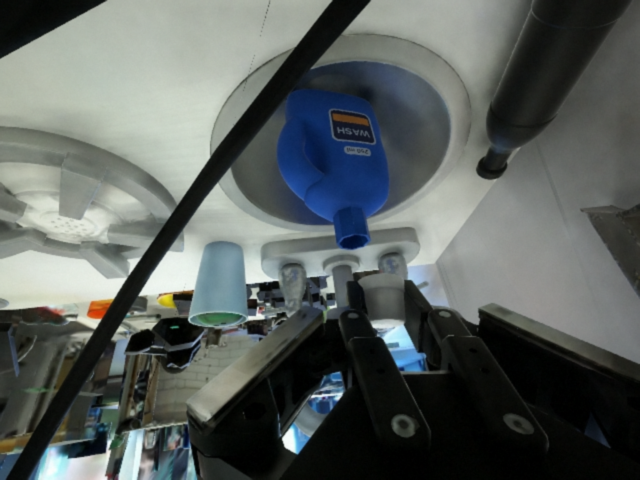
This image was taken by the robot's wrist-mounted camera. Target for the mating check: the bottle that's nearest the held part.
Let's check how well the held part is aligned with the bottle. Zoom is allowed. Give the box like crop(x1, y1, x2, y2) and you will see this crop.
crop(310, 210, 440, 340)
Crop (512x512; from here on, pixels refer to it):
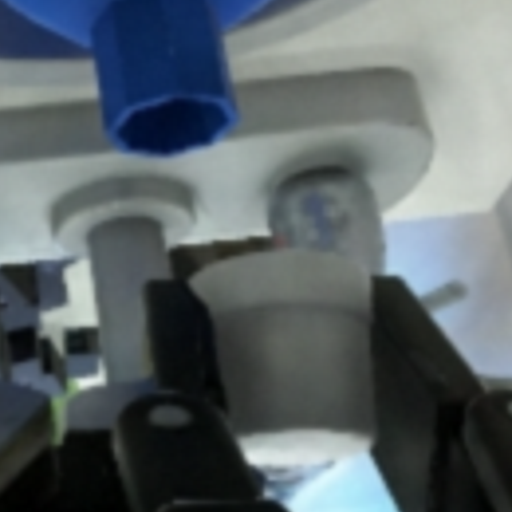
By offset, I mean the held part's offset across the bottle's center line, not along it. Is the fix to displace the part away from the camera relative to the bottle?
No
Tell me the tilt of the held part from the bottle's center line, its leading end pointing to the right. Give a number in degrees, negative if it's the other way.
6
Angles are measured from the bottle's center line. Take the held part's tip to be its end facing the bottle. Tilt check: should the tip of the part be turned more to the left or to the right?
left
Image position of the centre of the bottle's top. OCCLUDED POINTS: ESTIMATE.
(172, 127)
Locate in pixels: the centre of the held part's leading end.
(276, 283)
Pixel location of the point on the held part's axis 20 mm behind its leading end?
(290, 427)
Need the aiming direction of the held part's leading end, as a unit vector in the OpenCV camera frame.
[0.00, -0.87, 0.49]
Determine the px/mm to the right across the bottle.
6.7
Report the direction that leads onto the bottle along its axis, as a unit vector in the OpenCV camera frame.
[-0.10, -0.87, 0.49]
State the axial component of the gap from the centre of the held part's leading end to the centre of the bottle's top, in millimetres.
26 mm
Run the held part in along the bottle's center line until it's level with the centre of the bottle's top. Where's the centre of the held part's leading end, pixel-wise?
(242, 123)
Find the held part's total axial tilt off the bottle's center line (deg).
6 degrees
